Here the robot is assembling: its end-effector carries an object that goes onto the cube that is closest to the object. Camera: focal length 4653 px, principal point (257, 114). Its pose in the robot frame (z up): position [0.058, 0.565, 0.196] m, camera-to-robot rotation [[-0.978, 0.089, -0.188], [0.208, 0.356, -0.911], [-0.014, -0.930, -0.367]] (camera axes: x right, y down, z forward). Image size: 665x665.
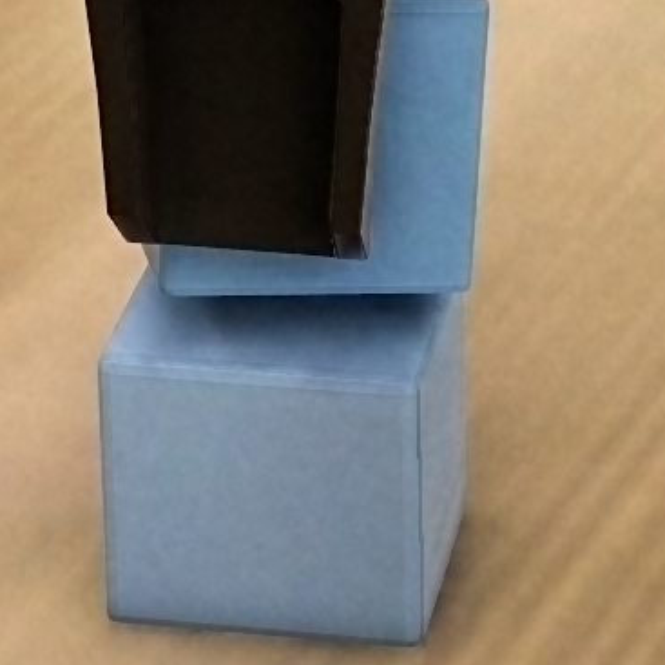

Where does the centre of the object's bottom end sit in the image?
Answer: (289, 237)

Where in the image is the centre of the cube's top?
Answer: (284, 300)

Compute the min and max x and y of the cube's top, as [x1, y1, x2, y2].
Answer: [89, 227, 468, 379]

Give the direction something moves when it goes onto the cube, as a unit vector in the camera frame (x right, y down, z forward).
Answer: [0.01, 0.93, 0.37]

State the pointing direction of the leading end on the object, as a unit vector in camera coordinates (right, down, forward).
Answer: [-0.05, 0.95, 0.32]

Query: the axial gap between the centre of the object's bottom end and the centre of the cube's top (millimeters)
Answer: 3.4 mm

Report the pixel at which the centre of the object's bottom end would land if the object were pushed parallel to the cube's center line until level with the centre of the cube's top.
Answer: (290, 271)

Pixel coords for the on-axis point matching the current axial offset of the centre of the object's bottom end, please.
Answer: (283, 265)

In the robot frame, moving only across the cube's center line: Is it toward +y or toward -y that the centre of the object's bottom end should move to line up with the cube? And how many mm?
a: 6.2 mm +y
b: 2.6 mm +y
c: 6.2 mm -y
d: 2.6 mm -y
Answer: a

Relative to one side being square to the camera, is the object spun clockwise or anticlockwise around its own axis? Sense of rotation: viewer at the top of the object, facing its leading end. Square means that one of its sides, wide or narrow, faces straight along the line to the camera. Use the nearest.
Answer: anticlockwise

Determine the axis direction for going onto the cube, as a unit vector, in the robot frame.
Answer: [0.00, 0.00, -1.00]

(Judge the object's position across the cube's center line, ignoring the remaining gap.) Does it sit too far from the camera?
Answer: Yes.

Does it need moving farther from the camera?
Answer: No.

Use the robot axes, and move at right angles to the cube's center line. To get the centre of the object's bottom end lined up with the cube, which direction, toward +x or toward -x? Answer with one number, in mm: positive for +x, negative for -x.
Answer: +1.9

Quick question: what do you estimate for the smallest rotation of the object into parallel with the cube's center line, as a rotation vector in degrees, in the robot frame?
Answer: [-2, 4, 0]

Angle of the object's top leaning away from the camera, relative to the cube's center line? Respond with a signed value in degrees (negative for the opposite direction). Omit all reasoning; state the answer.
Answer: +3

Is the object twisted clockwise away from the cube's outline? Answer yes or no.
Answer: No

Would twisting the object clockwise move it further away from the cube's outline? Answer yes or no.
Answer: No

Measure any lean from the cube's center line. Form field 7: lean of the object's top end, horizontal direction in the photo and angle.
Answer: Right, 4°

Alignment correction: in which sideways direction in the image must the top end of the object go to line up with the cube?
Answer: Left
